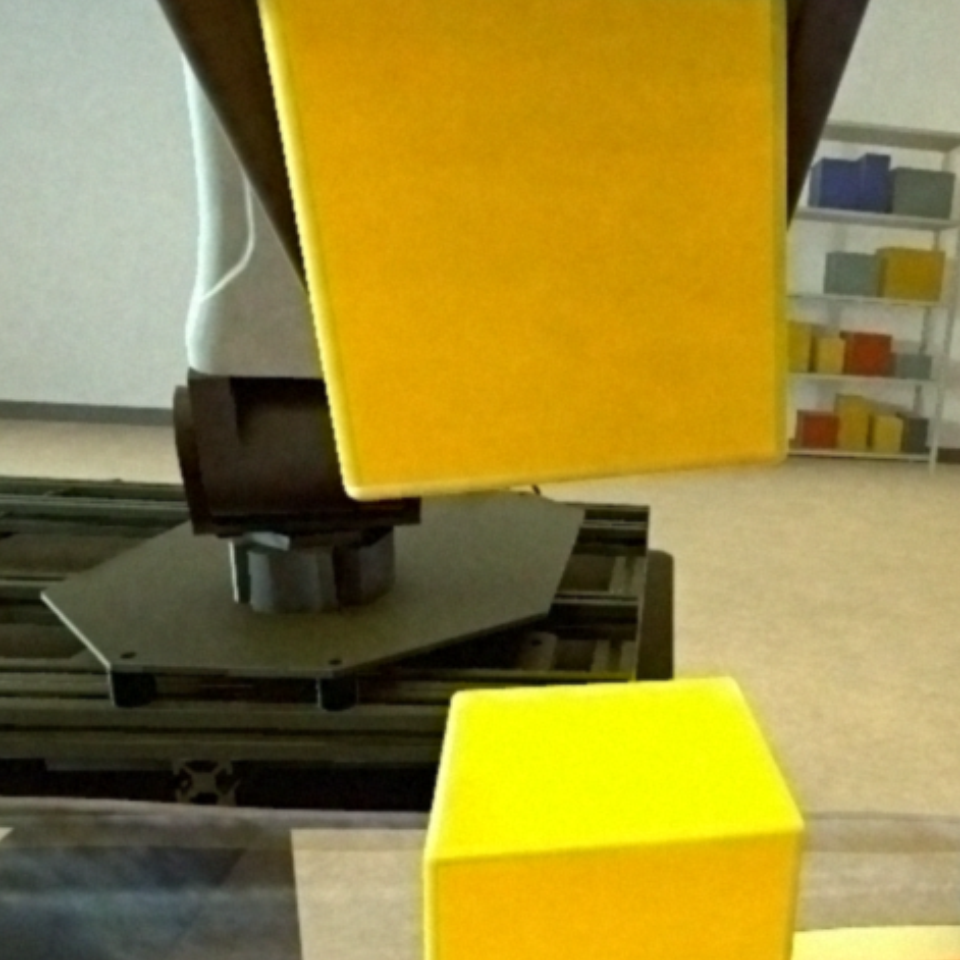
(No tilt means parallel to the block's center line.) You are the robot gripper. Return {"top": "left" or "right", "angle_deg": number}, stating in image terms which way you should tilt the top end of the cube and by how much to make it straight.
{"top": "right", "angle_deg": 6}
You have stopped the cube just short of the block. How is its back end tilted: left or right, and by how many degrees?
Left, 6°
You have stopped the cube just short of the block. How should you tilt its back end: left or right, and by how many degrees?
Right, 6°
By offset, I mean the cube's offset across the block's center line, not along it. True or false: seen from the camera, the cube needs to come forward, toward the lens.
False
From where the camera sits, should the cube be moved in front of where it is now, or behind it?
behind
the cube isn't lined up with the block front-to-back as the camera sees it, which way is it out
forward, toward the camera
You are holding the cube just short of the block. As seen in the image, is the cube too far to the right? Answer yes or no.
No
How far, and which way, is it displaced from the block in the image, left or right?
4.2 mm left
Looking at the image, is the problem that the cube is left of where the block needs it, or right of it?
It's left of it.
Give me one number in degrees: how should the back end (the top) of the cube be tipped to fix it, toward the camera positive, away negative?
-3°
